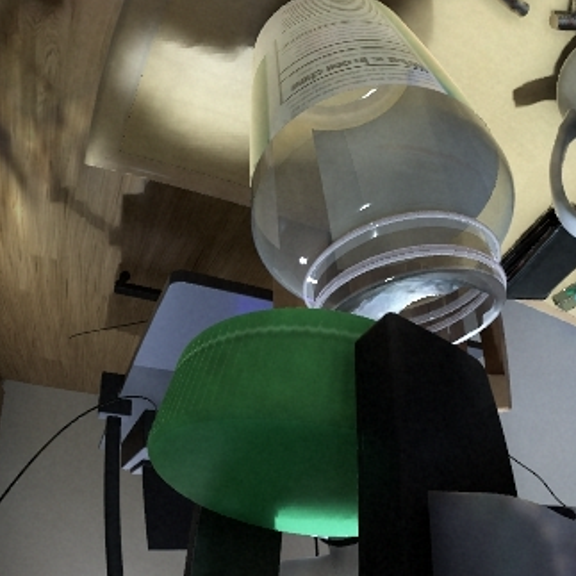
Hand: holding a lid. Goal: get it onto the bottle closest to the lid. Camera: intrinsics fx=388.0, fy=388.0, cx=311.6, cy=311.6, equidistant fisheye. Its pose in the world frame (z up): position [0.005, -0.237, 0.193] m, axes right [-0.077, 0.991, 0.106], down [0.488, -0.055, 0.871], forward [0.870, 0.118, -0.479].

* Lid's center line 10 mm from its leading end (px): [308, 455]
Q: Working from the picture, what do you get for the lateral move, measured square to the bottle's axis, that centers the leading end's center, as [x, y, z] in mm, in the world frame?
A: [3.7, 28.1, 0.0]
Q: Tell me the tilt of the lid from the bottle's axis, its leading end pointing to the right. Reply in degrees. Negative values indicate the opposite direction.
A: 8.3
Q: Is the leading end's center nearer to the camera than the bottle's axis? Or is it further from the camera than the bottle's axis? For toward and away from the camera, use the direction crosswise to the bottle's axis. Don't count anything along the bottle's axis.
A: Nearer
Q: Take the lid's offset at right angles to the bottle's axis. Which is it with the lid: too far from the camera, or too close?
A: Too close to the camera, 11.2 mm.
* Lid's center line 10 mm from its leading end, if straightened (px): [319, 459]
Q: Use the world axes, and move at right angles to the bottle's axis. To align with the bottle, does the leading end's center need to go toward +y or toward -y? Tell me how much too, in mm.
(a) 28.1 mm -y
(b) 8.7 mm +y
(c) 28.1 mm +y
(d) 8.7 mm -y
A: c
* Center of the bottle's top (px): [415, 324]
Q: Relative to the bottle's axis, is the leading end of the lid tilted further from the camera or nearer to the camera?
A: Further
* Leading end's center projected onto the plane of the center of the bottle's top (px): [304, 324]
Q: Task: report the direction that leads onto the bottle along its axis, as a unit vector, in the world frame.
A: [0.00, 0.00, -1.00]
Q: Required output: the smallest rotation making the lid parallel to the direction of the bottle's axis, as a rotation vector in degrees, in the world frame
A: [-14, 17, 0]
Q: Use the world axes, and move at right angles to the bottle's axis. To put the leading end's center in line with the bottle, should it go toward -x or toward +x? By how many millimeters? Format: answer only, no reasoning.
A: +x, 3.7 mm
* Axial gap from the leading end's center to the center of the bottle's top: 20.5 mm
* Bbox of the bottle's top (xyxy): [318, 267, 506, 362]
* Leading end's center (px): [314, 412]
